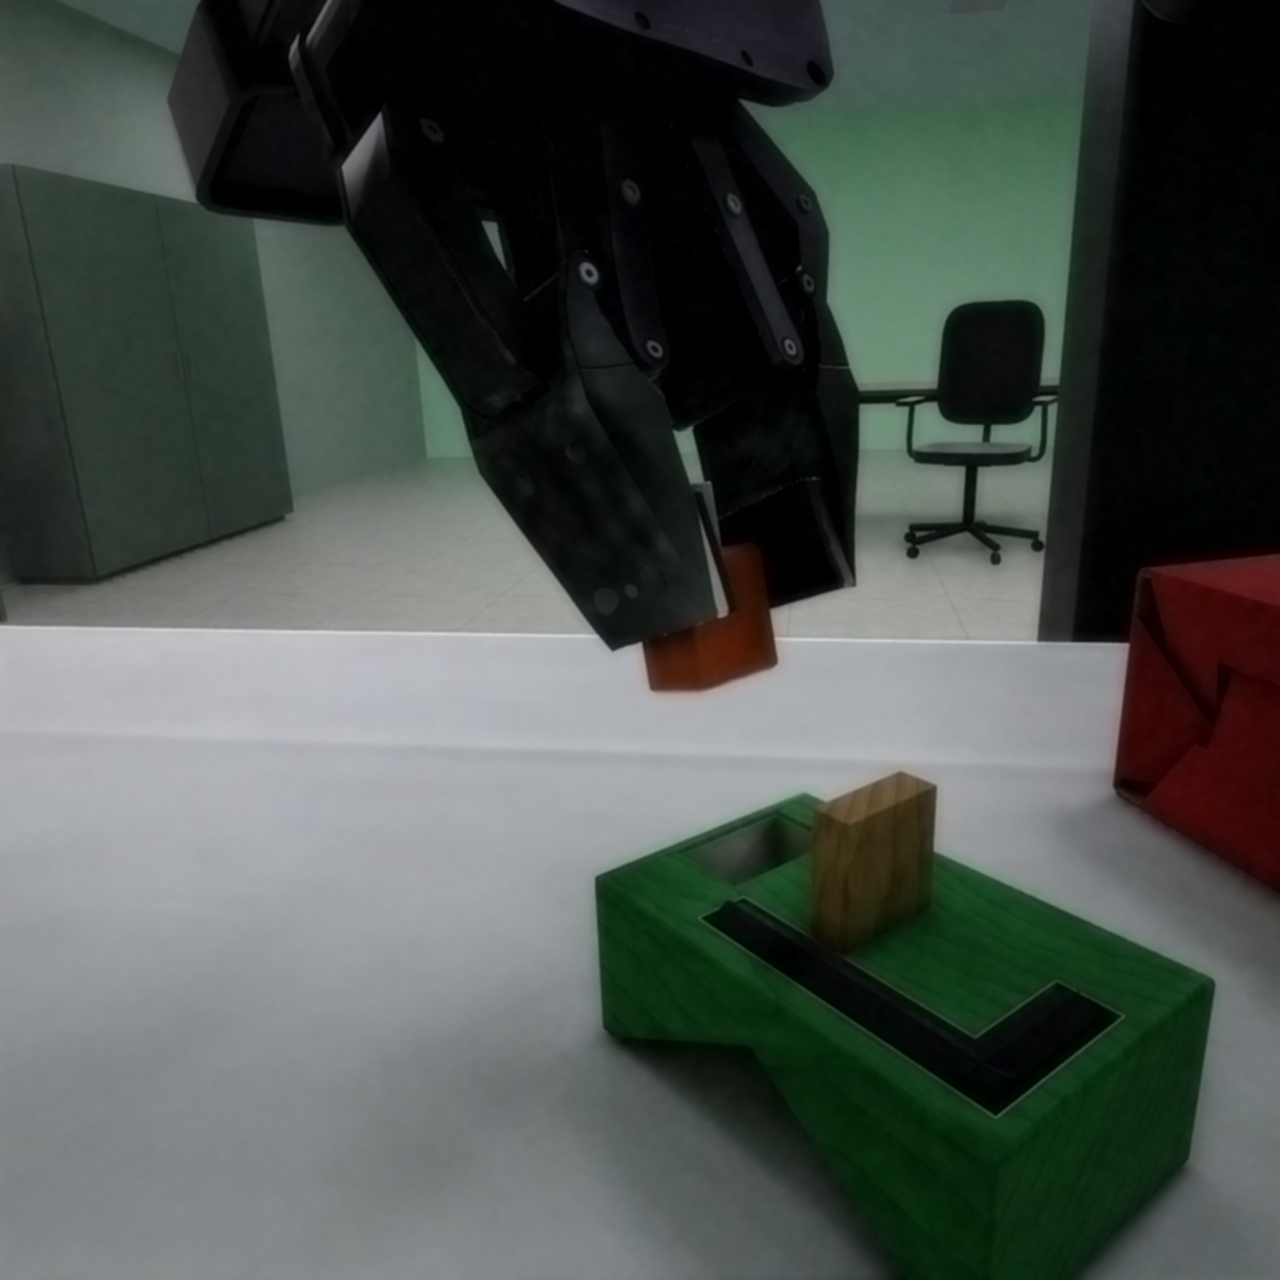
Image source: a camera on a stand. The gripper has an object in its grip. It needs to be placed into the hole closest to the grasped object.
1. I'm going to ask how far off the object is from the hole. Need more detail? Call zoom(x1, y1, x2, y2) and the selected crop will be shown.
zoom(420, 510, 910, 1000)
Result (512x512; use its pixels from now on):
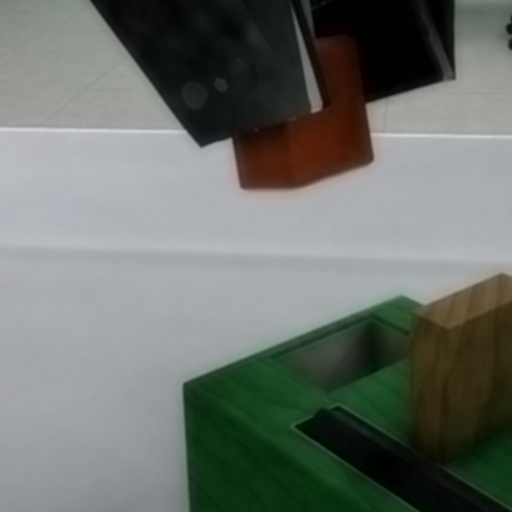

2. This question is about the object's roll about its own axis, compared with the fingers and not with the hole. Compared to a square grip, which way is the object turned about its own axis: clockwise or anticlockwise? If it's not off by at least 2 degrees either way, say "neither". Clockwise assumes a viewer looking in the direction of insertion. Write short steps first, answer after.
Across its lower end, its midline runs from x=282, y=180 to x=337, y=178
Square in the fingers, that would run from x=283, y=180 to x=336, y=178
So it's rolled about 1° anticlockwise
Final answer: neither

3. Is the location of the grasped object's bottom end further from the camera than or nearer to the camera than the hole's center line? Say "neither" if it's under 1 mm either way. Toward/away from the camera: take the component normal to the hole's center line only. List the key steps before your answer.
Lower end at x=309, y=179, hole at x=351, y=350
Gap along the axis ≈ 36.5 mm
Pushed straight in, it lands at x=312, y=365
Its miss has a component of 15.1 px nearer to the camera
Scale that way ≈ 2.64 px/mm
Offset = 15.1 / 2.64 = 5.7 mm
Final answer: nearer

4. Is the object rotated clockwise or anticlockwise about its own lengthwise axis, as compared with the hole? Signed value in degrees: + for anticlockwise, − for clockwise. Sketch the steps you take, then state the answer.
Across its lower end, its midline runs from x=282, y=180 to x=337, y=178
Matched to the hole, that would run from x=286, y=179 to x=333, y=179
So it's rolled about 8° anticlockwise
Final answer: 8

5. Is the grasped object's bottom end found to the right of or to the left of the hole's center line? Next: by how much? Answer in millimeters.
left, 7.4 mm

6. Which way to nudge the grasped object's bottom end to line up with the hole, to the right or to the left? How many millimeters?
right, 7.4 mm

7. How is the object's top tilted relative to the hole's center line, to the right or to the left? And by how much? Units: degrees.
left, 9 degrees

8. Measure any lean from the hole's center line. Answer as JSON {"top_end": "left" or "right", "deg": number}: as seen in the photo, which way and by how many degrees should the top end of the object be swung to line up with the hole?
{"top_end": "right", "deg": 9}

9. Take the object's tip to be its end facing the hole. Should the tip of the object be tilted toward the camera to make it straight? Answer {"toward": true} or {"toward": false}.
{"toward": false}
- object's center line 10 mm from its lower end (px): x=299, y=123
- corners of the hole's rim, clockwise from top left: x=269, y=356, x=371, y=314, x=432, y=344, x=328, y=391
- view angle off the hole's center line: 61 degrees
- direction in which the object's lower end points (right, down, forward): [0.17, 0.98, 0.09]
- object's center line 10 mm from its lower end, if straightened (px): x=308, y=124
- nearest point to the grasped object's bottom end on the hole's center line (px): x=351, y=168
